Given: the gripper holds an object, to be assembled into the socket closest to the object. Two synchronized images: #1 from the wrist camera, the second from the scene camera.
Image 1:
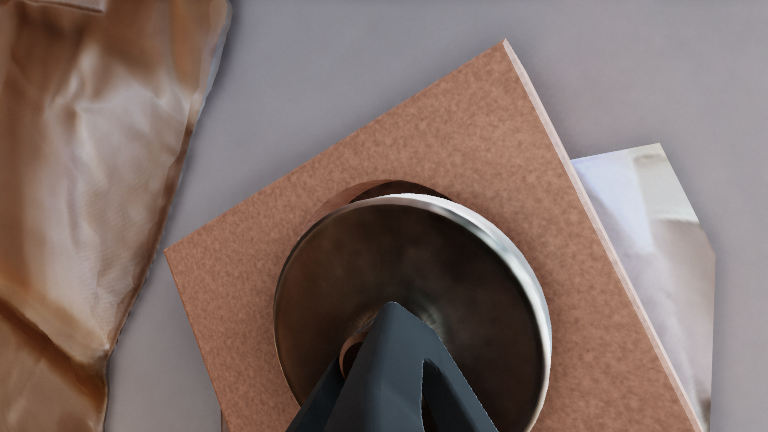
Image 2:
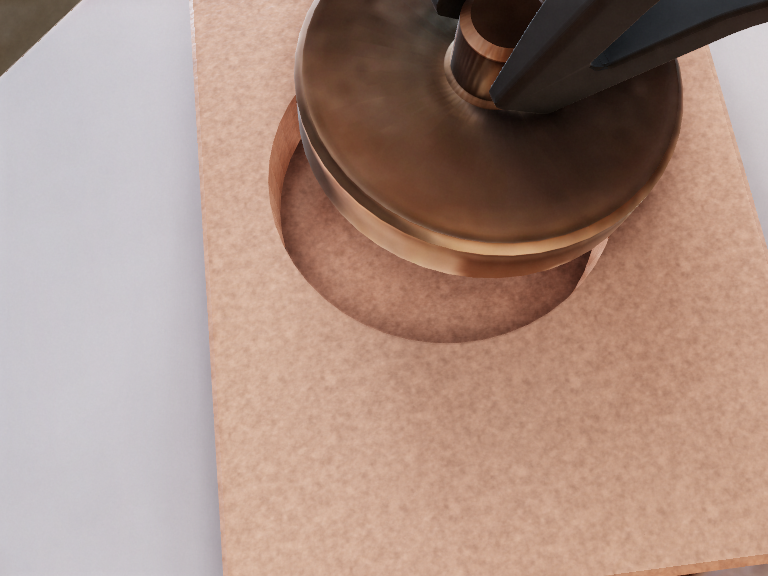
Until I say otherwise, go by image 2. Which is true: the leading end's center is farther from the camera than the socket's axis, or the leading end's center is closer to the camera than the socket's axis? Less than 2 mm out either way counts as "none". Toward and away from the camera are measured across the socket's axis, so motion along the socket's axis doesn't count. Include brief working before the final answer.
Image 2: leading end at (478, 110), socket at (442, 172)
Image 1: leading end at (411, 324), socket at (387, 300)
Let g be the gap along the axis, d the offset away from image 2's camera, and s the offset to the right in image 2
s ≈ 4.6 mm
In image 2 it looks 12.4 mm out along the axis: 0.43 g + 0.9 d - 0.03 s = 12.4
In image 1 it looks -2.6 mm out along the axis: 0.48 g - 0.8 d + 0.37 s = -2.6
Solving: g = 7.9 mm, d = 10.1 mm
Answer: Farther

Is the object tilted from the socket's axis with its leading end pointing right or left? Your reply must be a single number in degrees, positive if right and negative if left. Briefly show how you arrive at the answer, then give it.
Leading end at (478, 110)
20 mm back along its center line: (499, 45)
If it were straight, that would be at (491, 49)
The difference has a component of 6.4 px right
At about 6.03 px/mm, that's 6.4 / 6.03 = 1.1 mm
Its rear end leans asin(1.1 / 20) = 3° that way, so its leading end points left
Answer: -3

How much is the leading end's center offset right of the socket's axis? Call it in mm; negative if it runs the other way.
4.6

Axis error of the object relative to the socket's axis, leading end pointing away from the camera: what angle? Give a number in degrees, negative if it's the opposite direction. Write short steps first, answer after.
If it were straight, the object would be seen about 31° from end-on
It's seen about 33° from end-on
Its rear end leans 33 - 31 = 2° farther from the camera, so its leading end points closer to the camera
Answer: -2
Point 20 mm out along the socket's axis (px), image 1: (353, 320)
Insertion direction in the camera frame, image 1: [0.42, -0.06, 0.90]
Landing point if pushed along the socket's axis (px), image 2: (473, 131)
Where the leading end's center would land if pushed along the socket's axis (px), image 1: (421, 316)
